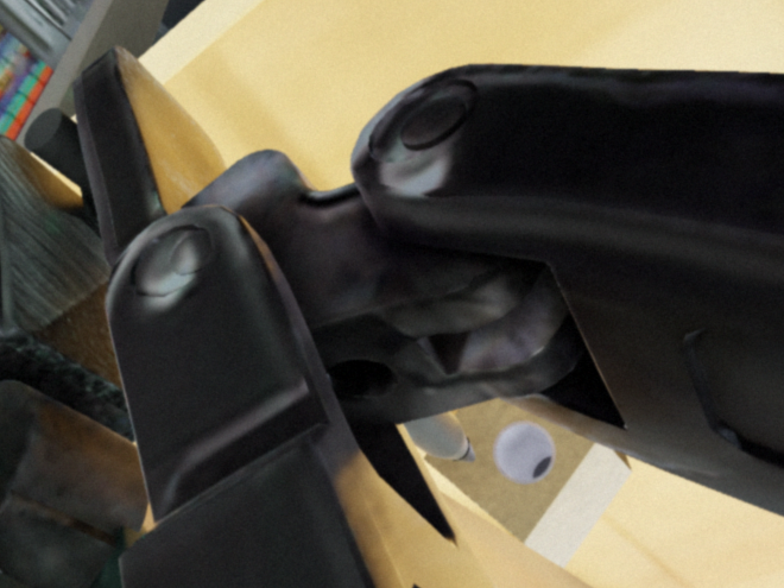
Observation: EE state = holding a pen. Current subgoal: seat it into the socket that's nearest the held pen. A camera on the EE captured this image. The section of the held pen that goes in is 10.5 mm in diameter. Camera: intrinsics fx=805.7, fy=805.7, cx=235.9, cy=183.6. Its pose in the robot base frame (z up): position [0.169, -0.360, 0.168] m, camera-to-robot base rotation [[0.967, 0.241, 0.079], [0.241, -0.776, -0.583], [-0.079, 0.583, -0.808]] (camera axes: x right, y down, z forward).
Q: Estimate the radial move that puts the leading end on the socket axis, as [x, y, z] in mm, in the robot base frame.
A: [3.8, 6.5, -4.8]
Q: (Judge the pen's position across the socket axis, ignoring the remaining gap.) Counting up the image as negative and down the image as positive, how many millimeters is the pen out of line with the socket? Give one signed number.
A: +6 mm
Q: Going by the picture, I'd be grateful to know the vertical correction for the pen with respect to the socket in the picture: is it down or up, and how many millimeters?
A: Up, 6 mm
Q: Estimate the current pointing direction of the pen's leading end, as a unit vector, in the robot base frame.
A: [0.71, -0.64, -0.28]
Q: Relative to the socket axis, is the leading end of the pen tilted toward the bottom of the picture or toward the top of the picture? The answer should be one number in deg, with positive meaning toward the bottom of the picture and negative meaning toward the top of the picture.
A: +1
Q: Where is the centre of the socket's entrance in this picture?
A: (523, 451)
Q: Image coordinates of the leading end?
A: (471, 457)
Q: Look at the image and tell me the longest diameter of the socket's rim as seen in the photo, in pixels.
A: 57 px
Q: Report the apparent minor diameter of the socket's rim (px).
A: 55 px
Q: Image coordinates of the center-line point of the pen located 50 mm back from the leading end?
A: (376, 384)
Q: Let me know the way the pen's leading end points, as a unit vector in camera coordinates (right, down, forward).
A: [0.56, 0.50, 0.66]
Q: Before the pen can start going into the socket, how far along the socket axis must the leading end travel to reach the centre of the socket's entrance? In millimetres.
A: 21 mm
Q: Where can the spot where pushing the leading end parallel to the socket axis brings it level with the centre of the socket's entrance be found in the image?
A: (501, 480)
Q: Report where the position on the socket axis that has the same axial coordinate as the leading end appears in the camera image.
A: (494, 427)
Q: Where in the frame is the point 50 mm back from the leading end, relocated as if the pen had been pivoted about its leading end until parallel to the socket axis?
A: (376, 388)
